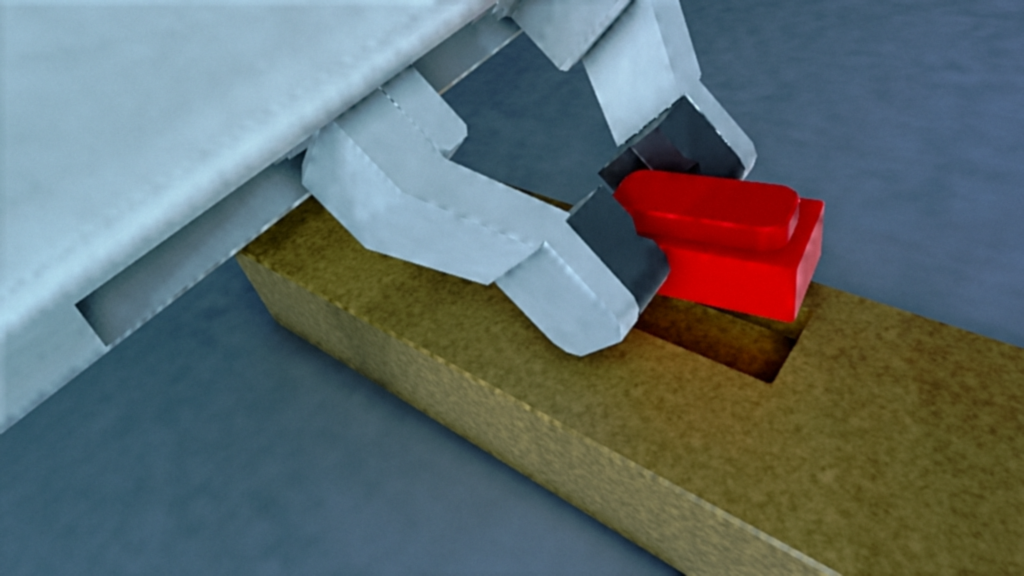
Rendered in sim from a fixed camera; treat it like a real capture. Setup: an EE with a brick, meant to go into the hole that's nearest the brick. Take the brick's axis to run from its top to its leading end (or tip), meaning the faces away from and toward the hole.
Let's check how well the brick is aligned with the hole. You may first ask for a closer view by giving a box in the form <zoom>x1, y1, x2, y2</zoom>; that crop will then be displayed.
<zoom>500, 120, 910, 530</zoom>
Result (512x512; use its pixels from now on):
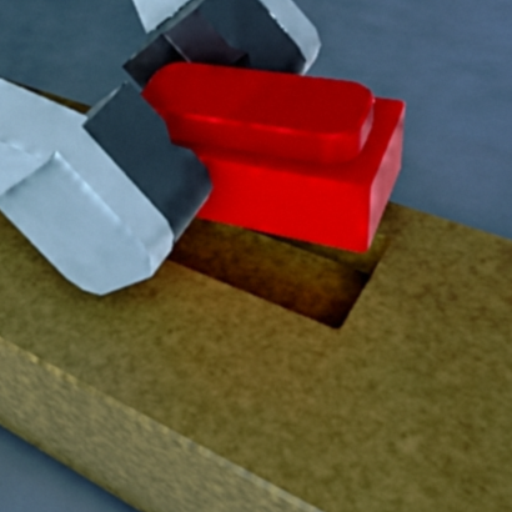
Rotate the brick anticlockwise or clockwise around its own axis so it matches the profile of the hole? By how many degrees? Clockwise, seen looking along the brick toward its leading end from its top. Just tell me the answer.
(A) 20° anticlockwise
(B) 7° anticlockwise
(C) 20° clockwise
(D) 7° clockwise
D
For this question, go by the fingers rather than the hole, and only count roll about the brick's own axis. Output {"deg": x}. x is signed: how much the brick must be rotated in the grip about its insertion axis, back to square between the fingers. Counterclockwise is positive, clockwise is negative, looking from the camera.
{"deg": -6}
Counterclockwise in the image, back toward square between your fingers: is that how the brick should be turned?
No
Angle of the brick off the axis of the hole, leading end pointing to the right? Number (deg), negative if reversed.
4
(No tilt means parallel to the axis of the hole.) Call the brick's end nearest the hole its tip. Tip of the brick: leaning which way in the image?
Right
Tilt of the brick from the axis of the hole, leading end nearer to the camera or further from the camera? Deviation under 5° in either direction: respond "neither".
neither
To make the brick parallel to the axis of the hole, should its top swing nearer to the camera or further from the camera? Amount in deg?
1° nearer
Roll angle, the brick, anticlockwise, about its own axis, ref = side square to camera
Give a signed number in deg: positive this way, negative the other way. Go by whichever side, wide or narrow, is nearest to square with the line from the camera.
-22
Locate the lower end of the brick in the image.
[255, 183]
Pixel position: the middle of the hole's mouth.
[247, 237]
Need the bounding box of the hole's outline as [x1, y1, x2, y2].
[113, 164, 392, 330]
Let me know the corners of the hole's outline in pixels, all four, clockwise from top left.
[174, 164], [392, 238], [339, 330], [113, 236]
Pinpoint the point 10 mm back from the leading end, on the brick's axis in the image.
[251, 122]
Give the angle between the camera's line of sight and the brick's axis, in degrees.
48
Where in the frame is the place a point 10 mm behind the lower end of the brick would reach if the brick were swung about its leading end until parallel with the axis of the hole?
[257, 123]
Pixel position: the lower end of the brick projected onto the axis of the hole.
[249, 180]
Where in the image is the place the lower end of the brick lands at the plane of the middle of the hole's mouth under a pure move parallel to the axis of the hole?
[252, 240]
